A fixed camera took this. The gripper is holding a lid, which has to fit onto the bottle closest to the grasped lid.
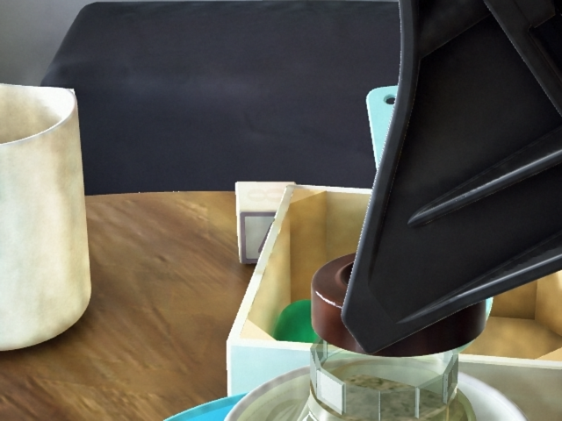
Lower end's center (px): [398, 321]
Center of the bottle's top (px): [384, 351]
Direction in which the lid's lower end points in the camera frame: [0.03, 0.94, 0.34]
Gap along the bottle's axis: 11.7 mm
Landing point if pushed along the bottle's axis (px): [397, 359]

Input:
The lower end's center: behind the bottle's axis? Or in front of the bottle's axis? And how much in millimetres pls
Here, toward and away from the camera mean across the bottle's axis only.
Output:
In front, 3.7 mm

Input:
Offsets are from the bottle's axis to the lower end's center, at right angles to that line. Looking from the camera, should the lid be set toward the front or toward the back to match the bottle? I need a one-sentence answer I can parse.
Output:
It should be set toward the back.

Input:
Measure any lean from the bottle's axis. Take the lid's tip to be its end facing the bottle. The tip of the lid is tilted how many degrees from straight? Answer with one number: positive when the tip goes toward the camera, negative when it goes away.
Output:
+8°

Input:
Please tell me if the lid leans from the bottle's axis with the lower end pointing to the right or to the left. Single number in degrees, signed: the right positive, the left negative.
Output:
1
